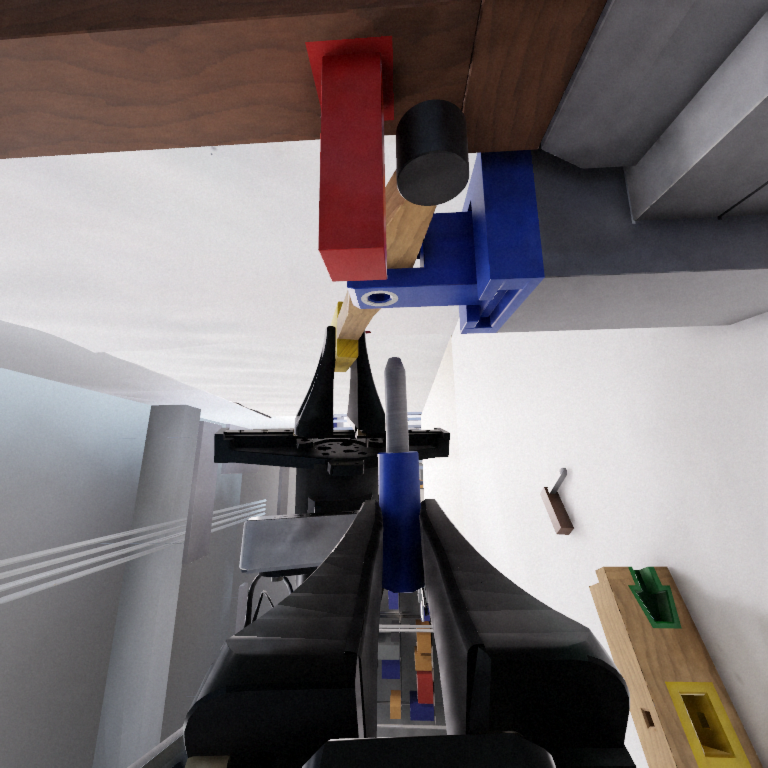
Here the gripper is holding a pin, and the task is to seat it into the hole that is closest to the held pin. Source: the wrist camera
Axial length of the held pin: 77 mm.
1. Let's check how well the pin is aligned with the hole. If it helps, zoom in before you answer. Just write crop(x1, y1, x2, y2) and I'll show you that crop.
crop(310, 230, 550, 470)
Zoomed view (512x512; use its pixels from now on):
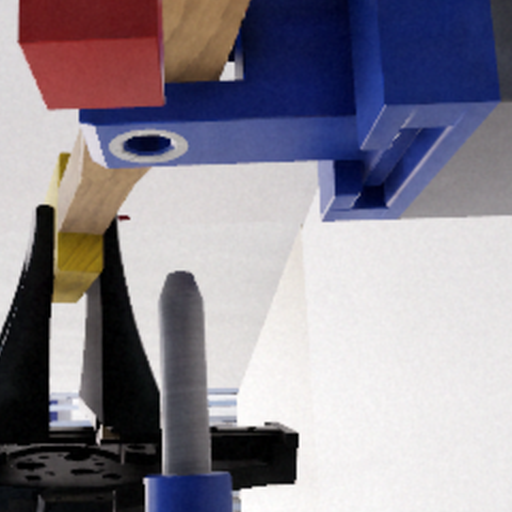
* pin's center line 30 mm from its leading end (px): x=186, y=448
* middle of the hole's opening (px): x=148, y=146
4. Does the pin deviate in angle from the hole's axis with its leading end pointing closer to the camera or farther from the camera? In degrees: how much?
0 deg
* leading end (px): x=179, y=273
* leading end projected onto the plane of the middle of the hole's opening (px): x=174, y=130
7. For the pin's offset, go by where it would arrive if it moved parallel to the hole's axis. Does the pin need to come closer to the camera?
No.
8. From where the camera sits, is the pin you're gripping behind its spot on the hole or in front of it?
In front
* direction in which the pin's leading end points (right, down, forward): [-0.03, -0.98, 0.17]
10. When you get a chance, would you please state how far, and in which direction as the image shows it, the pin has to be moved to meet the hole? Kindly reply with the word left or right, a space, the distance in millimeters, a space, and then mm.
left 4.9 mm
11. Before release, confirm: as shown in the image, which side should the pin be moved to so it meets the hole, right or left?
Left
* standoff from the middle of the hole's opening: 26.5 mm
